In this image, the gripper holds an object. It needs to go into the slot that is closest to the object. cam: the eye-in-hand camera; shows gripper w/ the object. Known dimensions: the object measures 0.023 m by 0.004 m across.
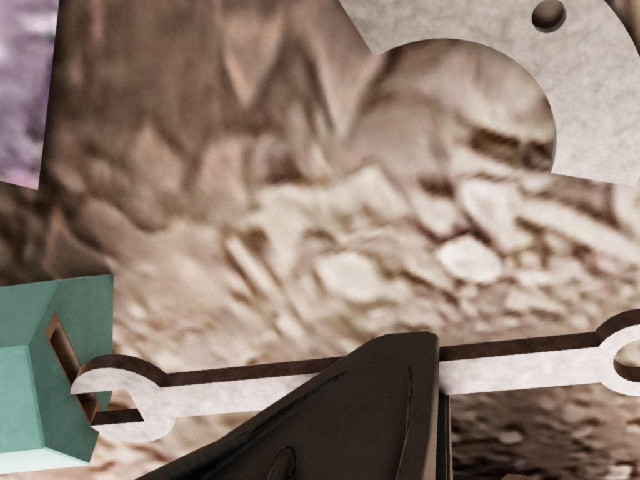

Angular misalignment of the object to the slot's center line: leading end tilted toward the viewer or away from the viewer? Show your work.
If it were straight, the object would be seen about 66° from end-on
It's seen about 58° from end-on
Its back end leans 66 - 58 = 8° toward the viewer, so its leading end points away from the viewer
=> Away
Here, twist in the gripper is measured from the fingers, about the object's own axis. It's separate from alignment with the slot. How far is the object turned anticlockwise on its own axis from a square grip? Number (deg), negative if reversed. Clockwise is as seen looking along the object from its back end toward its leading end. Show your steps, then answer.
Across its leading end, its midline runs from [69, 379] to [97, 425]
Square in the fingers, that would run from [69, 380] to [97, 425]
So it's rolled about 1° clockwise
=> -1
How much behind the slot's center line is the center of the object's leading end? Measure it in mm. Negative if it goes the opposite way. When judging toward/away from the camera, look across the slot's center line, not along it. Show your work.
Leading end at [83, 403], slot at [74, 373]
Gap along the axis ≈ 2.8 mm
Pushed straight in, it lands at [71, 404]
Its miss has a component of 5.1 px toward the viewer
Scale that way ≈ 2.03 px/mm
Offset = 5.1 / 2.03 = 2.5 mm
=> -2.5
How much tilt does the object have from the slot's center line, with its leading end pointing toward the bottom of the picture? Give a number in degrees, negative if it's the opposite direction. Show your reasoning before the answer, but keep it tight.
Leading end at [83, 403]
50 mm back along its center line: [303, 383]
If it were straight, that would be at [309, 378]
The difference has a component of 3.7 px toward the bottom of the picture
At about 4.93 px/mm, that's 3.7 / 4.93 = 0.8 mm
Its back end leans asin(0.8 / 50) = 1° that way, so its leading end points toward the top of the picture
=> -1
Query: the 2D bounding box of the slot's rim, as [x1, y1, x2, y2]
[49, 321, 97, 422]
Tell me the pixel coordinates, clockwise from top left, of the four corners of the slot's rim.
[58, 321], [97, 401], [90, 422], [49, 340]
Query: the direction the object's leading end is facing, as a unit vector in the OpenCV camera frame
[-0.96, 0.13, 0.24]
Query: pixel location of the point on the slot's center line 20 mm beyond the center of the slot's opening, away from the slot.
[161, 363]
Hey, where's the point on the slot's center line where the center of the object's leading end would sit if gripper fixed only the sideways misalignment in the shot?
[86, 371]
